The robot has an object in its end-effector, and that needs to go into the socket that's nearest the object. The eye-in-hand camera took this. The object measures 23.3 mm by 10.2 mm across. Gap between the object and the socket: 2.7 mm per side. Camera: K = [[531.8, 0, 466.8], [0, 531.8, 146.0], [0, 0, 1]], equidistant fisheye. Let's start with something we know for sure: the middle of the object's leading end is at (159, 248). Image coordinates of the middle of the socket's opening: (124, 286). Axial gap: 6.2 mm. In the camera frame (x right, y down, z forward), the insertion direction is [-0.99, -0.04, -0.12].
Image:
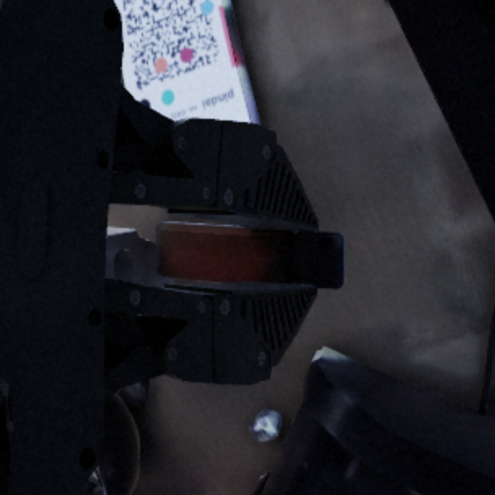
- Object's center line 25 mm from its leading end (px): (210, 253)
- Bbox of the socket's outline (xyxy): [113, 249, 134, 323]
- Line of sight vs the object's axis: 61°
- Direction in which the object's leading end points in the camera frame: [-1.00, -0.02, -0.07]
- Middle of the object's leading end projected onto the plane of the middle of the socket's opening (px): (146, 247)
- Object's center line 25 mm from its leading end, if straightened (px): (211, 253)
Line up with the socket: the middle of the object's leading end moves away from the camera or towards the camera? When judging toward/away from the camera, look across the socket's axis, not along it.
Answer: Towards
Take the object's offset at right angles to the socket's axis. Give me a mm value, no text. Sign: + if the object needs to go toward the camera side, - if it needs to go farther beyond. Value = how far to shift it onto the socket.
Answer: 18
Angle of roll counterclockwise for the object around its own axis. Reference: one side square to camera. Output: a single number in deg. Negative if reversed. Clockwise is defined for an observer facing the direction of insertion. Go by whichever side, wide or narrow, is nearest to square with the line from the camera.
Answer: 8
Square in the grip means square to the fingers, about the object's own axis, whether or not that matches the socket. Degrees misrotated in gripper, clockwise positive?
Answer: -8°
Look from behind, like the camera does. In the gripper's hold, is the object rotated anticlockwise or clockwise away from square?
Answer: It's rotated anticlockwise by 8 degrees.
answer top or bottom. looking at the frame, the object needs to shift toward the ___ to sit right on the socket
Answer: bottom
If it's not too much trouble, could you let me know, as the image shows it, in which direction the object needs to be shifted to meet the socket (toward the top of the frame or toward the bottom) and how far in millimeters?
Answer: Toward the bottom of the frame, 17 mm
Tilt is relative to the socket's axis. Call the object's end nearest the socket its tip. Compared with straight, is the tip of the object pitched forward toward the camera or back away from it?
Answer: The tip is pitched back away from the camera.
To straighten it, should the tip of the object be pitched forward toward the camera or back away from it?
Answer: The tip should be pitched forward toward the camera.
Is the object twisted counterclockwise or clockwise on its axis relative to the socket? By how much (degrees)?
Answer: 1° clockwise
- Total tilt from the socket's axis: 3°
